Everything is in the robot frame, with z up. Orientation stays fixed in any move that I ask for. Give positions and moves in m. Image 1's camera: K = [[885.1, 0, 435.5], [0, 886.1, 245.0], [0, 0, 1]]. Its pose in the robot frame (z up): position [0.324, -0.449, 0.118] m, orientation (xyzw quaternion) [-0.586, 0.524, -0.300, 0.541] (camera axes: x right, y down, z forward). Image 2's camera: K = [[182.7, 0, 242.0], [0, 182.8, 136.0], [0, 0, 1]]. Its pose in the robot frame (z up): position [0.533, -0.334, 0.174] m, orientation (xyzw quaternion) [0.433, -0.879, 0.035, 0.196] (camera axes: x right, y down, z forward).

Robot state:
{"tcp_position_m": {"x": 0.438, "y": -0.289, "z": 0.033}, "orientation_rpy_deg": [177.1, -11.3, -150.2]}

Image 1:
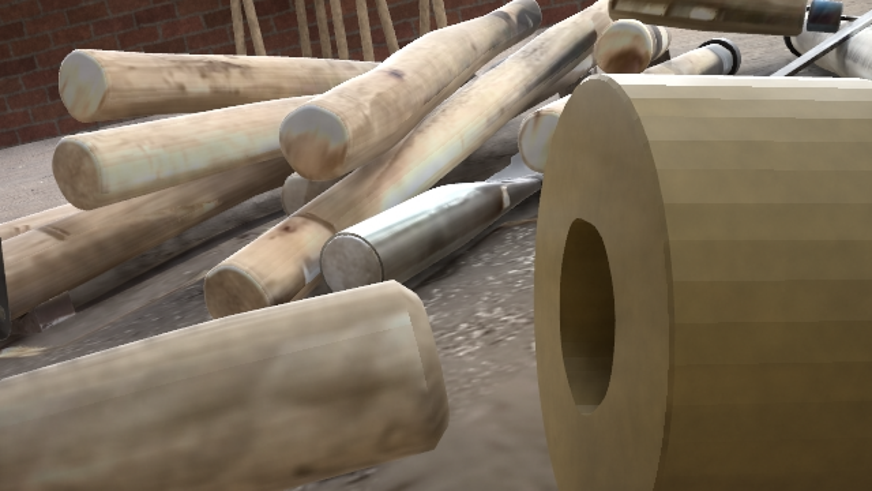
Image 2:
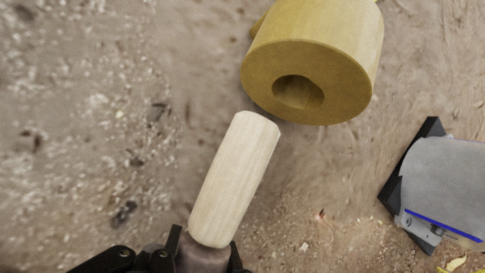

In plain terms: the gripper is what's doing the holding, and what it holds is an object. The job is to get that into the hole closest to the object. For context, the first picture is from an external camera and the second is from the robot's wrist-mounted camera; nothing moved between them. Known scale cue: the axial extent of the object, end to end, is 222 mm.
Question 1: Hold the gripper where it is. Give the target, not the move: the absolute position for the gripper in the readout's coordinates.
{"x": 0.438, "y": -0.289, "z": 0.033}
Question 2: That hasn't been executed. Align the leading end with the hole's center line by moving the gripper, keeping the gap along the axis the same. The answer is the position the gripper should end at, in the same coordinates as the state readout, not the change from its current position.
{"x": 0.425, "y": -0.298, "z": 0.047}
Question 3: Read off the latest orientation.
[177.1, -11.3, -150.2]
